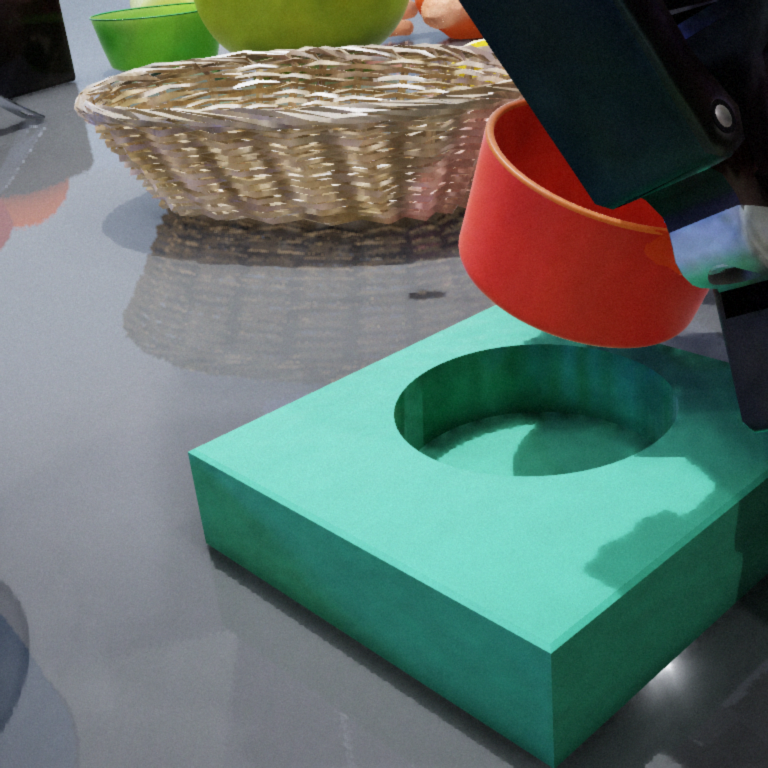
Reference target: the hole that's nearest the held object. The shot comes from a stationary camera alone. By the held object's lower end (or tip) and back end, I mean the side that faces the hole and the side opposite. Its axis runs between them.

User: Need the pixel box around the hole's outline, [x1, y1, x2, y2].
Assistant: [393, 344, 678, 476]

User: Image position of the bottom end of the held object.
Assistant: (572, 277)

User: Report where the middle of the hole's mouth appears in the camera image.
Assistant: (532, 402)

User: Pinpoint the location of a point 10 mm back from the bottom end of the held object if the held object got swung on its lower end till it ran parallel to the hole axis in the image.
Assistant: (571, 238)

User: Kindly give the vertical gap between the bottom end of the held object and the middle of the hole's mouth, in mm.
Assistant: 19.9

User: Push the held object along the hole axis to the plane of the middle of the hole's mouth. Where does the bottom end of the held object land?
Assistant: (573, 351)

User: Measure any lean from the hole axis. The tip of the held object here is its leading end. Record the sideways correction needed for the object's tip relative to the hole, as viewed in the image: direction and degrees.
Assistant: Right, 19°

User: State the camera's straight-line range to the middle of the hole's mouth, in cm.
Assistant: 24.2 cm

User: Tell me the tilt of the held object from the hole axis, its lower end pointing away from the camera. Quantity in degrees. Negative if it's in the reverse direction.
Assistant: 11

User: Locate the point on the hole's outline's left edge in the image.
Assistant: (392, 405)

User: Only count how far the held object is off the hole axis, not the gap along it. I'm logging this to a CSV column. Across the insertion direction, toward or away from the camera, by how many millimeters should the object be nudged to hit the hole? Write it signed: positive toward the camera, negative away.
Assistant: 27.4

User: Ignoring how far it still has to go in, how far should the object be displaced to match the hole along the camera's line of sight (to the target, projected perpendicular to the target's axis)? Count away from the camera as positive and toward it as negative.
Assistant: -27.4 mm

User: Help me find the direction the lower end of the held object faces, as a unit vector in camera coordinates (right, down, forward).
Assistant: [-0.22, 0.76, 0.61]
